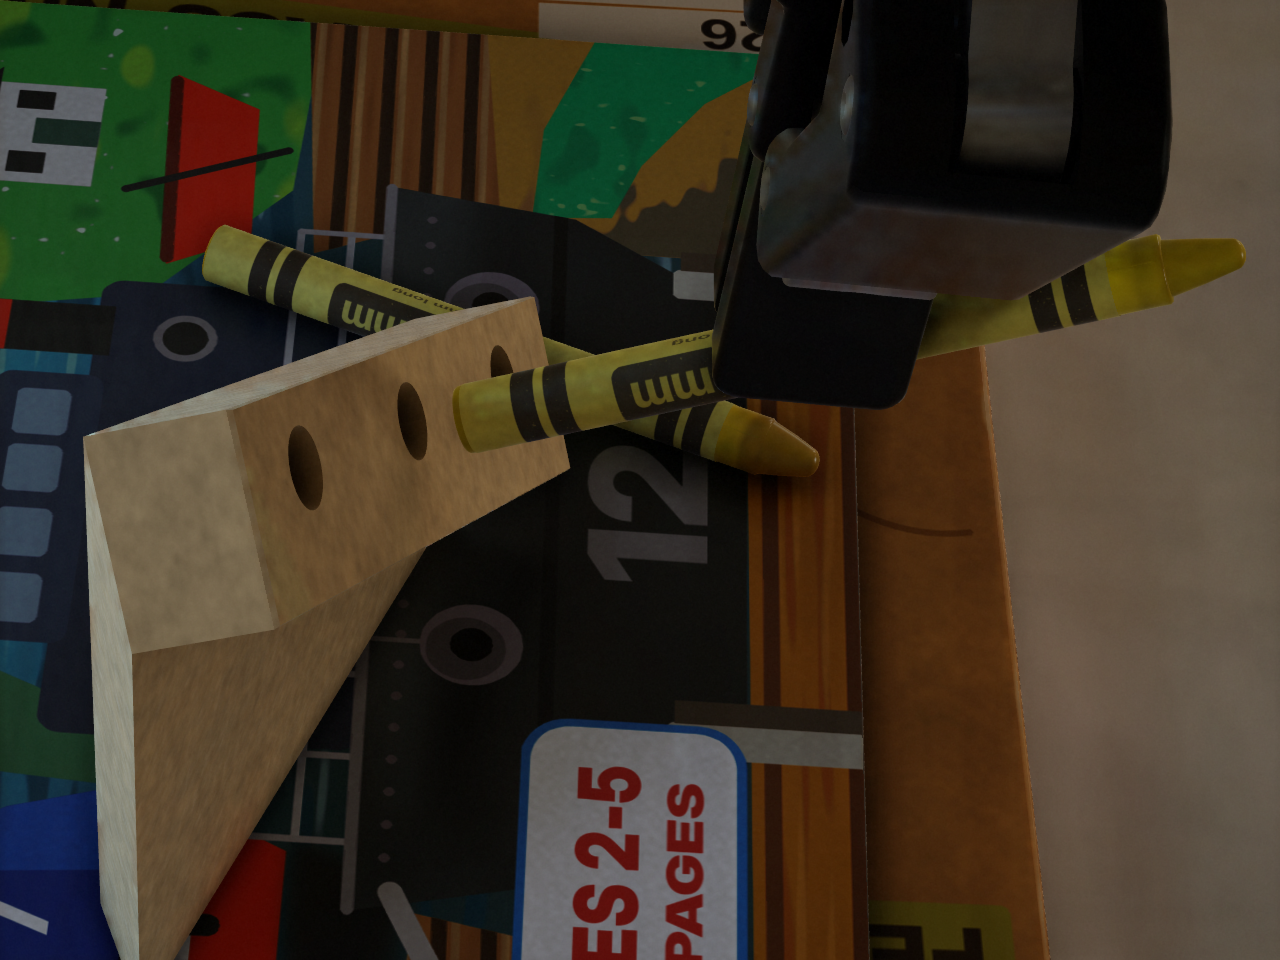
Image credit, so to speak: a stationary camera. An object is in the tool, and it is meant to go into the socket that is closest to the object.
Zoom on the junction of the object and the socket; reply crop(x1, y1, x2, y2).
crop(390, 210, 750, 570)
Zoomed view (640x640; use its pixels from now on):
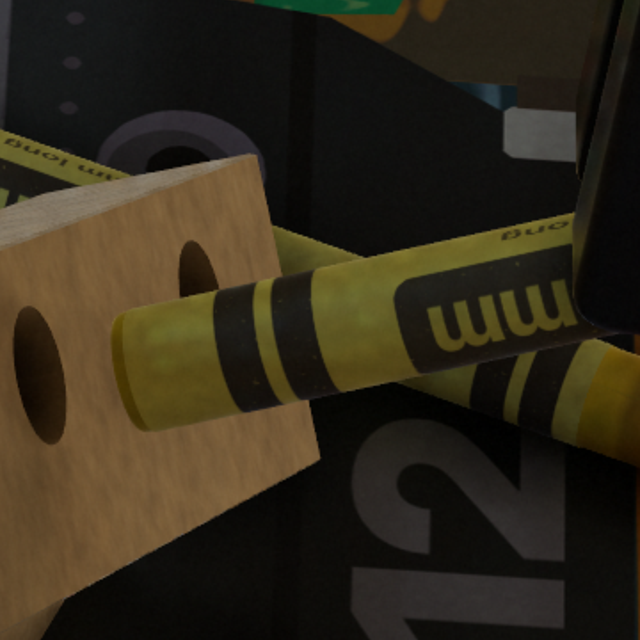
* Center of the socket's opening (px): (40, 375)
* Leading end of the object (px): (129, 373)
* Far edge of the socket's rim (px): (63, 371)
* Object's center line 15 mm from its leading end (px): (349, 326)
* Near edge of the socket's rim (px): (16, 379)
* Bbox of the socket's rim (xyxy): [13, 305, 66, 445]
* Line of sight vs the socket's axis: 70°
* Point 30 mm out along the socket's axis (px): (476, 294)
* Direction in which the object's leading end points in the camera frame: [-0.95, 0.20, 0.22]
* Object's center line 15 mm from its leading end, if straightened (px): (346, 333)
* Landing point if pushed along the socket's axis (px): (43, 389)
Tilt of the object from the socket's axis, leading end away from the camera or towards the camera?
Towards
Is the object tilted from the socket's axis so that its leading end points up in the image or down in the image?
Down
